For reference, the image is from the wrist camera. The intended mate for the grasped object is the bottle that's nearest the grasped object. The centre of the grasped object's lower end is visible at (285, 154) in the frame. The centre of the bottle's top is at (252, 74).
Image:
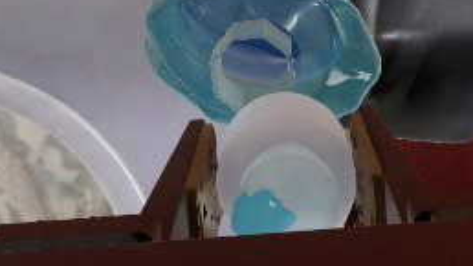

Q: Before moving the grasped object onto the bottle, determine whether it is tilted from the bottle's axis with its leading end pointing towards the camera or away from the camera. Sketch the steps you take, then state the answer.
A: Leading end at (285, 154)
30 mm back along its center line: (286, 199)
If it were straight, that would be at (287, 210)
The difference has a component of 10.5 px towards the camera
At about 4.63 px/mm, that's 10.5 / 4.63 = 2.3 mm
Its tail end leans asin(2.3 / 30) = 4° that way, so its leading end points away from the camera
So: Away

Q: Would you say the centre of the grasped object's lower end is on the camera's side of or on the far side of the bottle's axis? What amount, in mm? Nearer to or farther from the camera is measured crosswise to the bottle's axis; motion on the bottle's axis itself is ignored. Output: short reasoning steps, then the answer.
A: Leading end at (285, 154), bottle at (252, 74)
Gap along the axis ≈ 34.8 mm
Pushed straight on, it lands at (284, 109)
Its miss has a component of 33.2 px away from the camera
Scale that way ≈ 3.35 px/mm
Offset = 33.2 / 3.35 = 9.9 mm
So: 9.9 mm to the far side
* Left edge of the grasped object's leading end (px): (222, 151)
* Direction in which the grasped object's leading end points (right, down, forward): [0.03, -0.06, 1.00]
